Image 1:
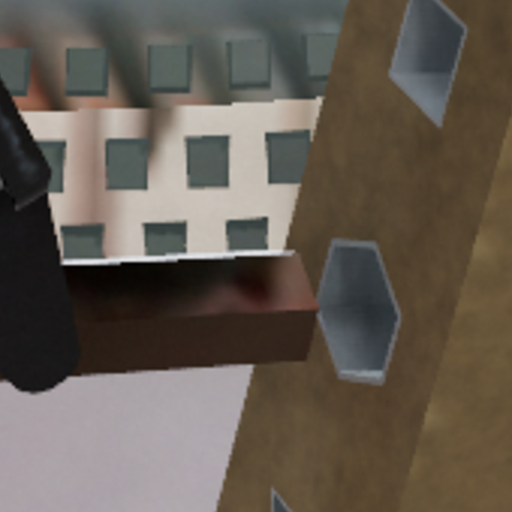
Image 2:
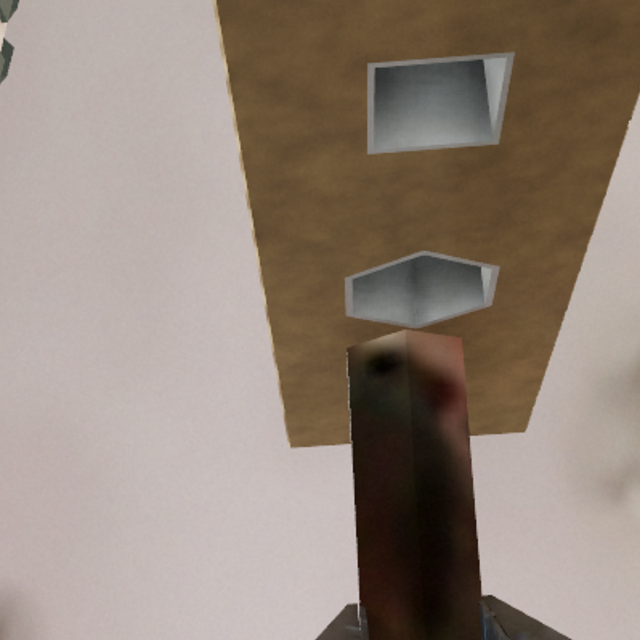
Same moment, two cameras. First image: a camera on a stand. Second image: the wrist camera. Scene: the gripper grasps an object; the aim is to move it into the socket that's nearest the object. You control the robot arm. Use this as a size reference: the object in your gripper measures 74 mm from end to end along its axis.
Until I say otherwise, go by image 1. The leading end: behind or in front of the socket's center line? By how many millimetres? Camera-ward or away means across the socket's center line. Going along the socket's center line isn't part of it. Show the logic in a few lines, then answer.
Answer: Image 1: leading end at [286, 304], socket at [357, 311]
Image 2: leading end at [403, 355], socket at [420, 292]
Let g be the gap along the axis, d the offset away from image 1's camera, and s the offset downward in image 1
s ≈ -1.1 mm
In image 1 it looks 8.2 mm out along the axis: 0.86 g + 0.5 d = 8.2
In image 2 it looks -2.7 mm across the axis (right is positive): -0.89 d + 0.45 s = -2.7
Solving: g = 8.1 mm, d = 2.5 mm
So: behind, 2.5 mm
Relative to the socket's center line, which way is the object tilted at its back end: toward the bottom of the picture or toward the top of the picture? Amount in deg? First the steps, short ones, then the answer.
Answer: Leading end at [286, 304]
20 mm back along its center line: [134, 317]
If it were straight, that would be at [133, 310]
The difference has a component of 6.7 px toward the bottom of the picture
At about 8.76 px/mm, that's 6.7 / 8.76 = 0.8 mm
Its back end leans asin(0.8 / 20) = 2° that way, so its leading end points toward the top of the picture
So: down, 2°
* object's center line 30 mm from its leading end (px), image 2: [428, 600]
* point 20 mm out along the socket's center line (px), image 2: [434, 445]
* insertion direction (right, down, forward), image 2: [-0.05, -0.95, 0.29]
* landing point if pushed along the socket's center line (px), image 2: [397, 295]
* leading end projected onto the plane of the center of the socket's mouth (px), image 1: [346, 302]
